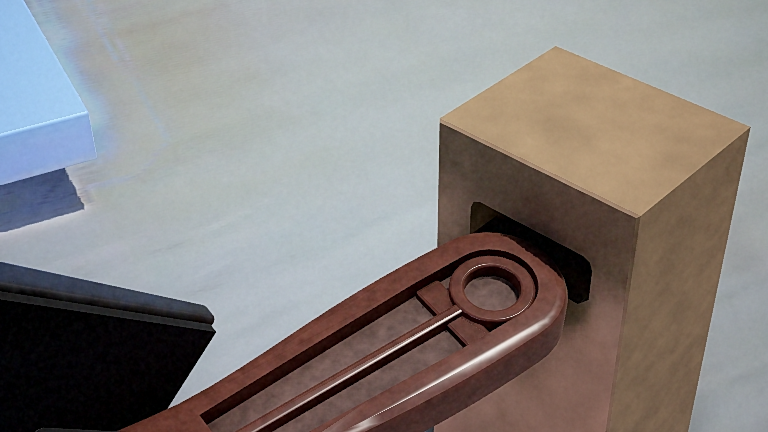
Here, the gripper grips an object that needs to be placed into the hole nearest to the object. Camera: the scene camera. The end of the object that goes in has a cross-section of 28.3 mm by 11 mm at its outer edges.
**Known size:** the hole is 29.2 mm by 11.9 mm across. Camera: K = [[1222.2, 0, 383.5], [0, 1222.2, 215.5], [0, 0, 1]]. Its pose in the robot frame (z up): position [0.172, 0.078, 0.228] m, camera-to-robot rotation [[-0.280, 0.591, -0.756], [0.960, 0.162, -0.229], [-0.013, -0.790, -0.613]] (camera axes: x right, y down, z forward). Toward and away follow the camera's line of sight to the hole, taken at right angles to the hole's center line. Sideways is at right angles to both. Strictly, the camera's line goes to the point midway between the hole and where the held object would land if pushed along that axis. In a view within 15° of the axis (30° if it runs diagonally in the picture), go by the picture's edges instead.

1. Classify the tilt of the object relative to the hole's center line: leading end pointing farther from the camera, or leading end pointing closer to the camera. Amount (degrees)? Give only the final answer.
closer, 10°
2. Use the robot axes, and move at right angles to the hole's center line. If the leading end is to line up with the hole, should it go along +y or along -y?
-y
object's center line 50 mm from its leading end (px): x=330, y=394
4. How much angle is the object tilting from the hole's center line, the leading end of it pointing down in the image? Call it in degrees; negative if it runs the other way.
7
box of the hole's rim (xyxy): [469, 197, 593, 309]
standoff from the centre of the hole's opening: 1 mm
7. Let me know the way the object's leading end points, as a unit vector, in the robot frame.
[-0.78, 0.62, 0.07]
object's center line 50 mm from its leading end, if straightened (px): x=366, y=411
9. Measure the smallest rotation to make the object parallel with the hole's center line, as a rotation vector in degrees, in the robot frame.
[-2, -4, 11]
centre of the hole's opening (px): x=528, y=252
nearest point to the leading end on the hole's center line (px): x=525, y=254
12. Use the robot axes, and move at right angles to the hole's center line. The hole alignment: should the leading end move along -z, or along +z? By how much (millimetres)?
0 mm
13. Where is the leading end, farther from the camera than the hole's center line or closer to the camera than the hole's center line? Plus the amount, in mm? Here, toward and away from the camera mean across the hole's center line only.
closer, 3 mm
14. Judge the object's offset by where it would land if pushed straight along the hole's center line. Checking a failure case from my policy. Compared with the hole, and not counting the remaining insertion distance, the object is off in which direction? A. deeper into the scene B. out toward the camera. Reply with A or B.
B
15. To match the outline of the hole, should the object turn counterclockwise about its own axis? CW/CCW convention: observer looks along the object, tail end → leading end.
yes
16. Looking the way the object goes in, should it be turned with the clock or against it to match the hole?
Against it
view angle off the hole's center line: 51°
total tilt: 12°
